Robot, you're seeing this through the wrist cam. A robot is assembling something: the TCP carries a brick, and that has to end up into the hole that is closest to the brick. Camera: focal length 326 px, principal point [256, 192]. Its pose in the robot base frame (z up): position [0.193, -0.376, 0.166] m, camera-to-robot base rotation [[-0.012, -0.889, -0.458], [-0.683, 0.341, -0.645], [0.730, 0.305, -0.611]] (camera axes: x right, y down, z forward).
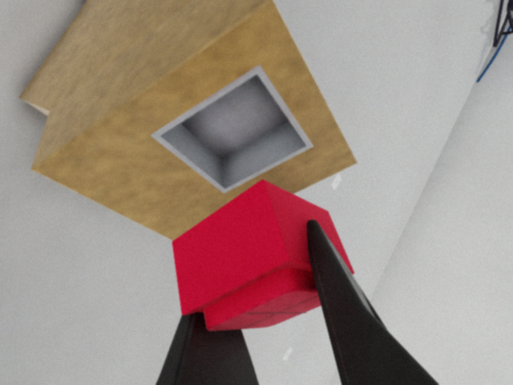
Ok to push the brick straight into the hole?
No. Swing the brick's back end 4° left and 6° closer to the camera, pivoting on its leading end. Twist it 10° clockwise, as seen from its back end. Move the brick 7.3 mm closer to the camera. Then push it straight in.
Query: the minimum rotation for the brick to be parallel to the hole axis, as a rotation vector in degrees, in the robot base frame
[-5, 3, -5]
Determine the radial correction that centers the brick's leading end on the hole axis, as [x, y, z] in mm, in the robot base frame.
[6.6, 2.5, 2.0]
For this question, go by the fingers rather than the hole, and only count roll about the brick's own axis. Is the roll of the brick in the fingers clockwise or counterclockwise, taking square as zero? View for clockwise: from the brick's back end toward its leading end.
Counterclockwise
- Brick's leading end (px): [253, 225]
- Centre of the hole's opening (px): [238, 141]
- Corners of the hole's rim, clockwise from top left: [159, 135], [256, 73], [306, 145], [225, 188]
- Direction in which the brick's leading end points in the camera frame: [-0.25, -0.82, 0.51]
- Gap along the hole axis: 26.2 mm
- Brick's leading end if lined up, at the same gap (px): [252, 210]
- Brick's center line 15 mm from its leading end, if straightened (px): [264, 275]
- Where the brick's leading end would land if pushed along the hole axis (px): [240, 157]
